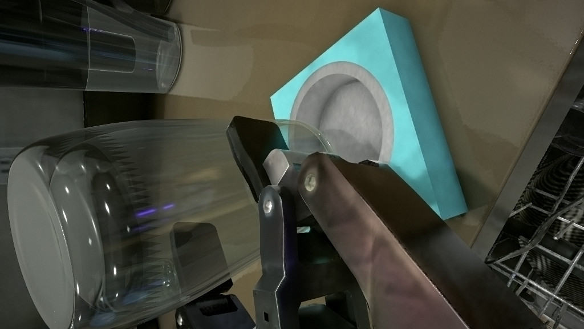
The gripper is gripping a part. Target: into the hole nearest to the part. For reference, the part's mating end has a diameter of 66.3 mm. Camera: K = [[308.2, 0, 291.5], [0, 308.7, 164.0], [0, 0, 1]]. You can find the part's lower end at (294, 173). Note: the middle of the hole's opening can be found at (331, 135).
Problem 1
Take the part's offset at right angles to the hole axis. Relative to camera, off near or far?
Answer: Far
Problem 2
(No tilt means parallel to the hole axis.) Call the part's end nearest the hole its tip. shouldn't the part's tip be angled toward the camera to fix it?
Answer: yes
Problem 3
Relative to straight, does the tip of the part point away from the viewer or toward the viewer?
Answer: away
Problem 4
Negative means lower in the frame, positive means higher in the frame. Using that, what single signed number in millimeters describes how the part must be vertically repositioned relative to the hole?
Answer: +21.0 mm
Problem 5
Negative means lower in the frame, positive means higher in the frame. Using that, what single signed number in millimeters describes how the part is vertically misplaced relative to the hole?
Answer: -21.0 mm
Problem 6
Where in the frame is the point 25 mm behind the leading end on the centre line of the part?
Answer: (267, 180)
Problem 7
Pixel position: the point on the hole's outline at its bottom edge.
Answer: (334, 195)
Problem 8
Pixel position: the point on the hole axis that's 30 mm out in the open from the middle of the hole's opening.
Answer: (291, 136)
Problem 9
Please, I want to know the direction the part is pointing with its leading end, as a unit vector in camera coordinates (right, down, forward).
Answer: [0.58, -0.14, 0.80]
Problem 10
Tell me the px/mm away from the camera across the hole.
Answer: 1.2
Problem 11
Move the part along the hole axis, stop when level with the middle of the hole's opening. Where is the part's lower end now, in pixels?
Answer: (313, 171)
